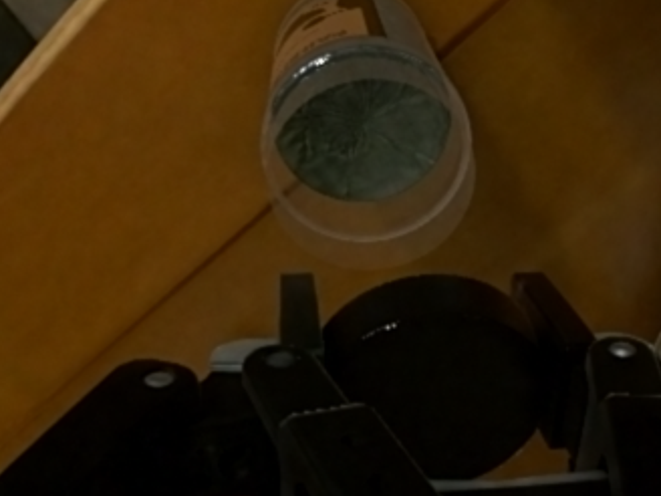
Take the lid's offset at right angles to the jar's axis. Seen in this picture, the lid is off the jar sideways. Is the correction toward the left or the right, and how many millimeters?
Toward the left, 3 mm
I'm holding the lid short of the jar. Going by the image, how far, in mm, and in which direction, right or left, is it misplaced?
3 mm, right
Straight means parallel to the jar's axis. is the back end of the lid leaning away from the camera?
yes
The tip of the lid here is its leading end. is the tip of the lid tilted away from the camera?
no
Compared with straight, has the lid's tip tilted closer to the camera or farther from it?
Closer to the camera.
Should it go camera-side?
Yes.
